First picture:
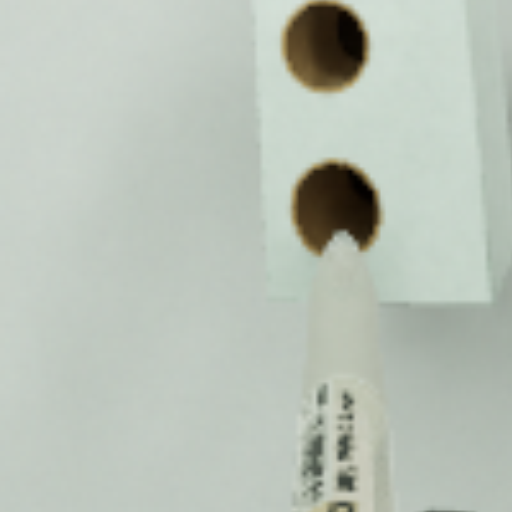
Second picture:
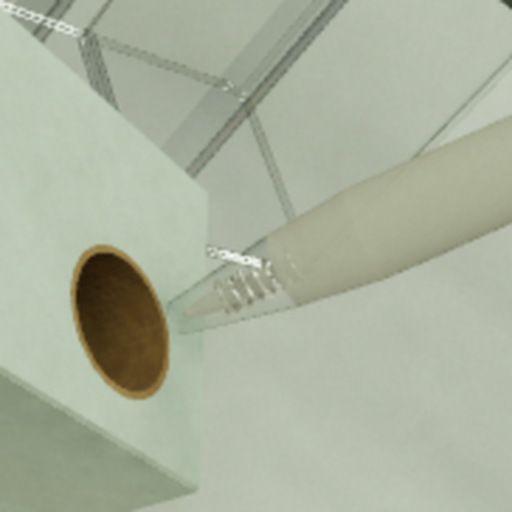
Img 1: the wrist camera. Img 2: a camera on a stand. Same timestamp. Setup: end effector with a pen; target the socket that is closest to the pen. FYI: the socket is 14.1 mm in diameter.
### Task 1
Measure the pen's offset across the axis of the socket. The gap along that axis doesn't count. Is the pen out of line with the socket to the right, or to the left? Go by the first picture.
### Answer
right
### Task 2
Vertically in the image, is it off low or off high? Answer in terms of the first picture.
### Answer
Low
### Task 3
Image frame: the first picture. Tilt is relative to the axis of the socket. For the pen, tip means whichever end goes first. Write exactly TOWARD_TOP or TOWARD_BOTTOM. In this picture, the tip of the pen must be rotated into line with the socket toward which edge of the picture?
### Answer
TOWARD_BOTTOM
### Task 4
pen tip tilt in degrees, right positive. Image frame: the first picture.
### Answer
-13
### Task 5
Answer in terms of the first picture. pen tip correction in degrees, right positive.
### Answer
13
